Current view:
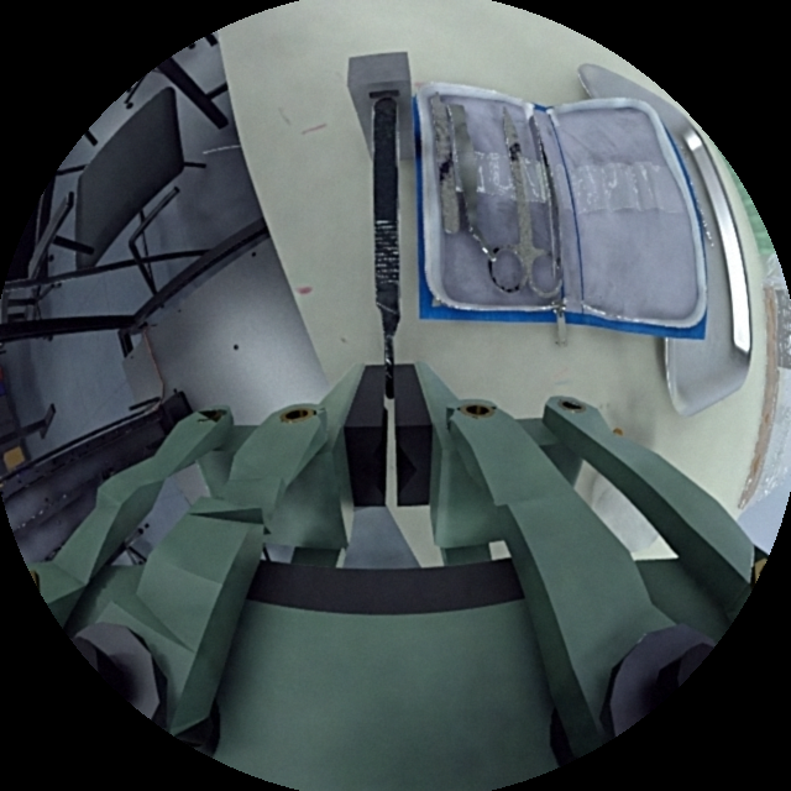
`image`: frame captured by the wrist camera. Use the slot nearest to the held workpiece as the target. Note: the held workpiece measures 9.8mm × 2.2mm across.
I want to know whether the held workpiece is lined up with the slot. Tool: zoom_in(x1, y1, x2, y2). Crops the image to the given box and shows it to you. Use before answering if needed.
zoom_in(330, 50, 460, 180)
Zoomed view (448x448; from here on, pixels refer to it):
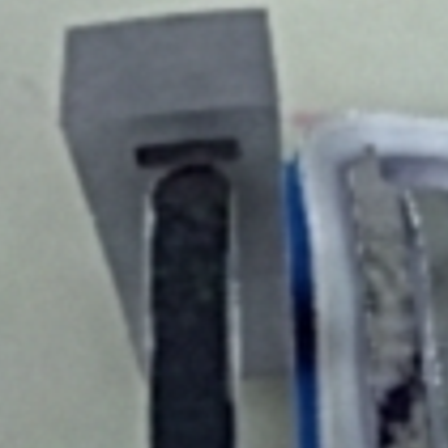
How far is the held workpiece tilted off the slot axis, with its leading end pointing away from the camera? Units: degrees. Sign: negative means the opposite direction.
-4
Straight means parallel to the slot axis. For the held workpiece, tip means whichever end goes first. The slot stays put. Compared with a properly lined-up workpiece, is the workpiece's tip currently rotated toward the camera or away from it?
The tip is rotated 4° toward the camera.
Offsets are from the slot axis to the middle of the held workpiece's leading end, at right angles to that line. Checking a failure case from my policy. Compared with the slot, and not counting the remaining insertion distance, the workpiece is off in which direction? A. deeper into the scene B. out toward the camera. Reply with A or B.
A
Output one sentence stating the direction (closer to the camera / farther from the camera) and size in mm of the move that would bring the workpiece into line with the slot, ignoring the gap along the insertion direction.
Move it 2.4 mm closer to the camera.
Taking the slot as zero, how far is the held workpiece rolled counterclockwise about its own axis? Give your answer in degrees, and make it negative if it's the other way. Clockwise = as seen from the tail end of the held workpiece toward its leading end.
2
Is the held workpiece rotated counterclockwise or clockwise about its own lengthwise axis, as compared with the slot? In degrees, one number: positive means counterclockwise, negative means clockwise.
2
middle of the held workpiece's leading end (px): (189, 168)
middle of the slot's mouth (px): (187, 152)
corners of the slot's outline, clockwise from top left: (132, 146), (239, 136), (241, 160), (138, 169)
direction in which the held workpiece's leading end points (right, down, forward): [-0.02, -0.96, -0.28]
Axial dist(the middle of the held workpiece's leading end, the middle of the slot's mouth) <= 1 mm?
yes
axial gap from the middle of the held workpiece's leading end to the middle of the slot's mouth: 0.7 mm
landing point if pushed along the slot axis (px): (189, 165)
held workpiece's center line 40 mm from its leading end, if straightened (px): (199, 404)
